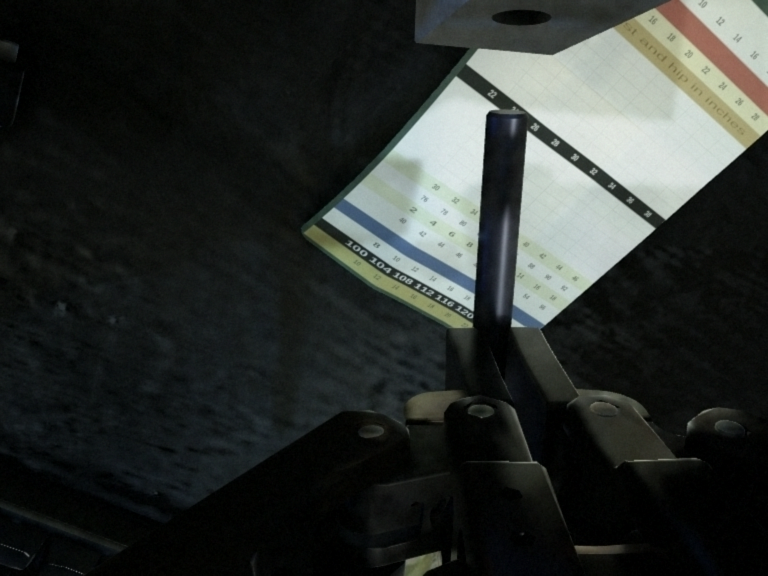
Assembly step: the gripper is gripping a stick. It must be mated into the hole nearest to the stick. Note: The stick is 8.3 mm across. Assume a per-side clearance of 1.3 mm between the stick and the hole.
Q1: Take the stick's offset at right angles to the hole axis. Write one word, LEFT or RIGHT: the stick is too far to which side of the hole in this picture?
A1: LEFT

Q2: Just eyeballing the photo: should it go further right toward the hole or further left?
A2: It should go further right.

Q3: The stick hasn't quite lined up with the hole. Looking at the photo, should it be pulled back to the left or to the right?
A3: It should be pulled back to the right.

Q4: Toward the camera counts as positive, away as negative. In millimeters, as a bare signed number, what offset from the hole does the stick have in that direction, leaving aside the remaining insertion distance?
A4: -8.5

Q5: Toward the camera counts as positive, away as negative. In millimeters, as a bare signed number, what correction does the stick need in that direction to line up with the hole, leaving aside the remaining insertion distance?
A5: 8.5

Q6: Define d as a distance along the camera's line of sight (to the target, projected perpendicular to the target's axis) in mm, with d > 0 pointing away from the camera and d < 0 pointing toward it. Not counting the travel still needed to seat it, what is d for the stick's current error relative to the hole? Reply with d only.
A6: 8.5

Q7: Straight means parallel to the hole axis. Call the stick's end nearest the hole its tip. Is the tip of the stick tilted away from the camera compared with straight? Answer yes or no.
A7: no
